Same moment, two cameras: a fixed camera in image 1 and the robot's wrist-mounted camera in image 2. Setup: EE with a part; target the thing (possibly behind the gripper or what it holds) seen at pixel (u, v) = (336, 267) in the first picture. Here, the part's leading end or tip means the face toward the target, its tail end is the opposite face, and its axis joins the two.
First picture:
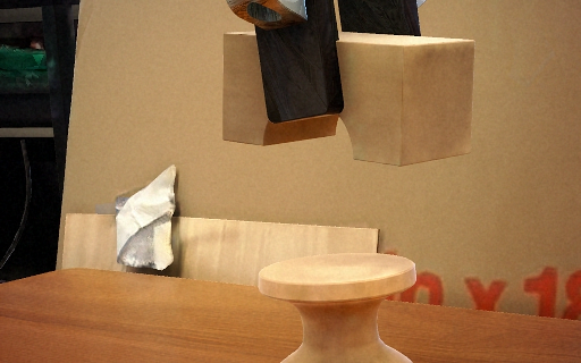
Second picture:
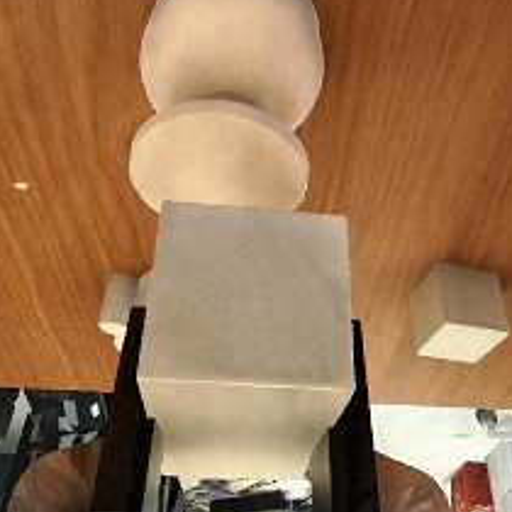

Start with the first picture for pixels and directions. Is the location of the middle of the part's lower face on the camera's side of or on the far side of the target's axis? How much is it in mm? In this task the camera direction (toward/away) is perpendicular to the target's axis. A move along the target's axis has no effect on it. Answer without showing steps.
far side, 7 mm
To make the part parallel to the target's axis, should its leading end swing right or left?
right
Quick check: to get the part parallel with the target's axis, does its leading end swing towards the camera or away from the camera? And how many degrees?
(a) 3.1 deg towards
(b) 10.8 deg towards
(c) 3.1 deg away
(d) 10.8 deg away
a
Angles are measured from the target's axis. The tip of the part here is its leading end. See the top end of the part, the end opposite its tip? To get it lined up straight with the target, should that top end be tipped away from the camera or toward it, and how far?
Away from the camera, 3.1 degrees.
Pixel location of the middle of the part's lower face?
[343, 146]
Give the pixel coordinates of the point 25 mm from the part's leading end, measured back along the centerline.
[344, 50]
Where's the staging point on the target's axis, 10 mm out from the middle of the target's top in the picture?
[333, 228]
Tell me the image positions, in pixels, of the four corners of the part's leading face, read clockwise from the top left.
[221, 140], [295, 130], [471, 153], [401, 167]
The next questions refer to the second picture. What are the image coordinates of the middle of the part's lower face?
[245, 292]
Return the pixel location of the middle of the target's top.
[218, 180]
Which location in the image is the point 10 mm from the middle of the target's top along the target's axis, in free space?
[214, 215]
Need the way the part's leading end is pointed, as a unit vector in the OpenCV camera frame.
[0.02, -0.84, 0.55]
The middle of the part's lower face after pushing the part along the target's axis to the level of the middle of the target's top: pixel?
[254, 178]
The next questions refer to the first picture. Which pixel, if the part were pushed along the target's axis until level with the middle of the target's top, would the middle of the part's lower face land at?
[350, 261]
